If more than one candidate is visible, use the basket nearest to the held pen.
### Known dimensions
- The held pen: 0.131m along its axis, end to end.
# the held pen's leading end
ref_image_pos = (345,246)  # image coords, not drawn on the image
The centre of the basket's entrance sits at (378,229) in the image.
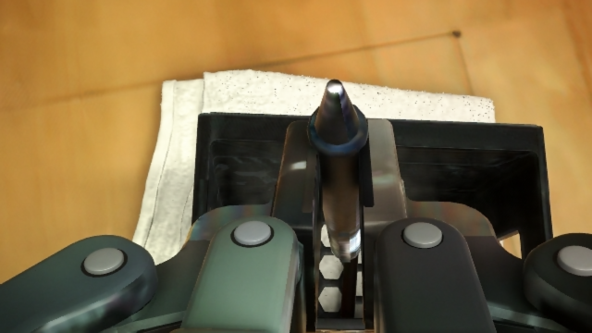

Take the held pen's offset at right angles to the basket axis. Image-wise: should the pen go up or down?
Up
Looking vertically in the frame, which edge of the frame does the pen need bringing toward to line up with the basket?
The top edge
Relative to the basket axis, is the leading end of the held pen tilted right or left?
Right
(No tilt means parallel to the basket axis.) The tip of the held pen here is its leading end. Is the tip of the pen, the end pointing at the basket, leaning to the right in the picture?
Yes
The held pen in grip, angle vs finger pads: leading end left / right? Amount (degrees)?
0°
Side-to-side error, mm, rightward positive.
-13.3 mm
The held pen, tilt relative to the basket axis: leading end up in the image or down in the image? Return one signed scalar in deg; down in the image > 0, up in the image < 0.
2
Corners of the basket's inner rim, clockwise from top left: (210,139), (537,151), (553,321), (200,315)
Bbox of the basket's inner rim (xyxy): [200, 139, 553, 321]
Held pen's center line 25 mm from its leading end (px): (344,231)
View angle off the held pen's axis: 10°
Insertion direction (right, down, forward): [-0.08, 0.27, 0.96]
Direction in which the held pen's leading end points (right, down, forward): [0.09, 0.30, 0.95]
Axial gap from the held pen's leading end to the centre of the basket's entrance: 7.1 mm
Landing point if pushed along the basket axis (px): (342,249)
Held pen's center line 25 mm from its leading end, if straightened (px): (358,234)
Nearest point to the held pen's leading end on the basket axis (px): (382,225)
